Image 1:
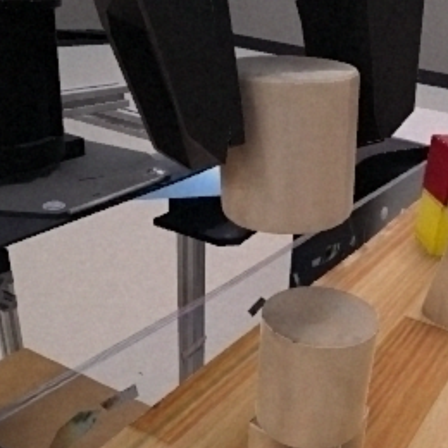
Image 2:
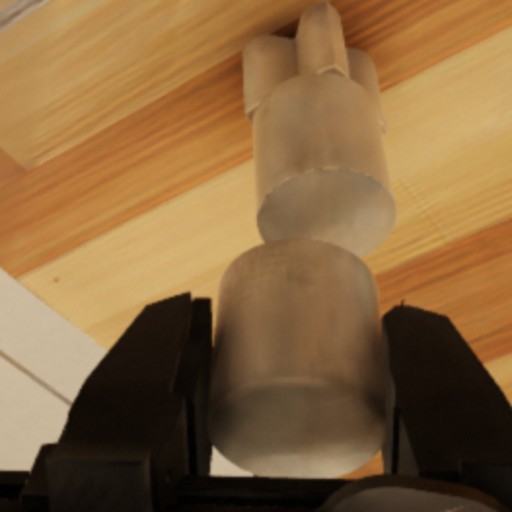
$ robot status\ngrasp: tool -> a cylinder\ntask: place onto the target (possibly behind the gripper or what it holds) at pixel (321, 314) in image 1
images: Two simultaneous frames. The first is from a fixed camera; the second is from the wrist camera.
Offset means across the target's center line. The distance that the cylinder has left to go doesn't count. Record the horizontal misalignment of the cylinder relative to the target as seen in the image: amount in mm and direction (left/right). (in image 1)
10 mm left

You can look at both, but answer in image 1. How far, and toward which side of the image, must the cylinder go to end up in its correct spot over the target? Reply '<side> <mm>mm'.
right 10mm

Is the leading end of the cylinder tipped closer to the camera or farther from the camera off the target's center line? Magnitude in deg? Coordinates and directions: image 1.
Farther, 1°

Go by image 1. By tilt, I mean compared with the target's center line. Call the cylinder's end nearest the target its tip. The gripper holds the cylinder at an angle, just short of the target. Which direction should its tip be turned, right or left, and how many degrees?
Left, 4 degrees

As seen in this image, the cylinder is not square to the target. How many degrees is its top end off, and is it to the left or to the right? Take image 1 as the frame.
4 degrees, to the left

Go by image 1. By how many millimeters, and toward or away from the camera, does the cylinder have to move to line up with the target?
2 mm toward the camera.

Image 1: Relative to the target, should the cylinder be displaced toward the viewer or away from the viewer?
Toward the viewer

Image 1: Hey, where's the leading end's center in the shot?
[287, 210]

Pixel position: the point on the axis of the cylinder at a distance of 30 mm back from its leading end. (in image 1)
[287, 68]

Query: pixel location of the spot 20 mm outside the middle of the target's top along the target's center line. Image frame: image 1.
[330, 238]

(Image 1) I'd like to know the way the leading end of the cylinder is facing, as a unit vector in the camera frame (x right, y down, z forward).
[-0.04, 0.87, 0.49]

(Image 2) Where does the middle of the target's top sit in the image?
[326, 219]

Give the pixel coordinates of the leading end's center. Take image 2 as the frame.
[298, 291]

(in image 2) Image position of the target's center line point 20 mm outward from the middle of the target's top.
[335, 295]

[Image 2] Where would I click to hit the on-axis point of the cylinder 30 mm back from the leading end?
[296, 432]

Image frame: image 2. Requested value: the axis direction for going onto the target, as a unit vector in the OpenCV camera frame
[-0.02, -0.70, 0.72]

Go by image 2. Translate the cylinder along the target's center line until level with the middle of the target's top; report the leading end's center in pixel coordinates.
[290, 195]

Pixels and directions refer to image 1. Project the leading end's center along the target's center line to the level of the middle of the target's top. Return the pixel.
[280, 305]

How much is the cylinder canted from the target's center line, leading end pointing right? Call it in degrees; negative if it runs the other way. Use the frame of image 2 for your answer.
+4

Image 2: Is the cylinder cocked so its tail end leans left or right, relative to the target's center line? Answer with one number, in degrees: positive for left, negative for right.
+4
